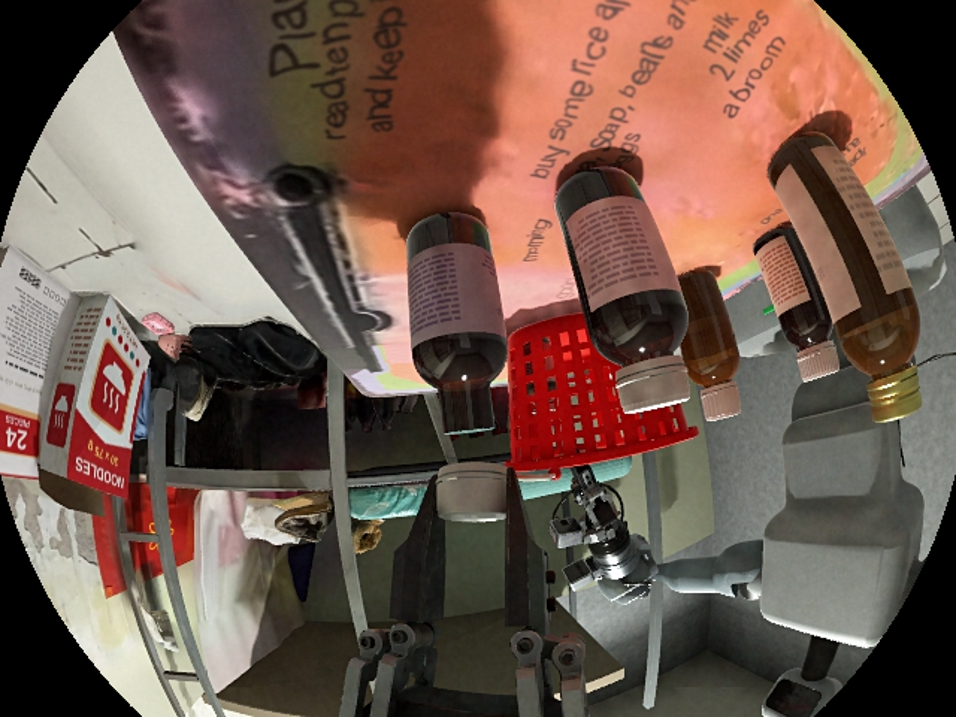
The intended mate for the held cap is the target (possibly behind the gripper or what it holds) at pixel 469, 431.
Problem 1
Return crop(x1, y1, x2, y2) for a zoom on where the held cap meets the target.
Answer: crop(420, 390, 570, 540)
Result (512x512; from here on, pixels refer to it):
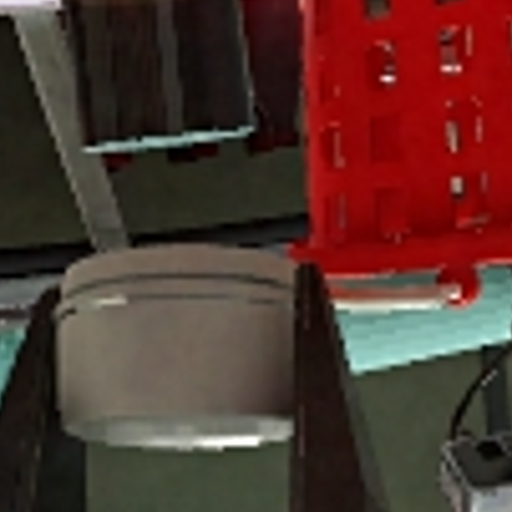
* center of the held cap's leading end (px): (185, 277)
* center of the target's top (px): (168, 141)
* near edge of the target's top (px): (167, 135)
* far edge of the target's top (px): (169, 145)
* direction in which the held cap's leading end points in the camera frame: [-0.01, -0.82, 0.57]
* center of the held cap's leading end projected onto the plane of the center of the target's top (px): (168, 139)
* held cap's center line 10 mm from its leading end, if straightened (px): (195, 359)
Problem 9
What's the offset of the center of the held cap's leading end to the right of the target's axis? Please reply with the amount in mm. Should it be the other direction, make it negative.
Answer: 0
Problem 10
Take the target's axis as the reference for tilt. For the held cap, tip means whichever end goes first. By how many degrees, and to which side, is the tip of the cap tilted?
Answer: 6.4° to the right
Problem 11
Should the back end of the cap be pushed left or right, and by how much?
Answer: Right, 6.4°
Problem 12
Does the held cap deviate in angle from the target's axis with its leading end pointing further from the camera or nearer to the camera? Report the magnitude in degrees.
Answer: 19.5° further
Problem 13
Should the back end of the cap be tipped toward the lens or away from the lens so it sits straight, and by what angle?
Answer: Away from the lens, 19.5°
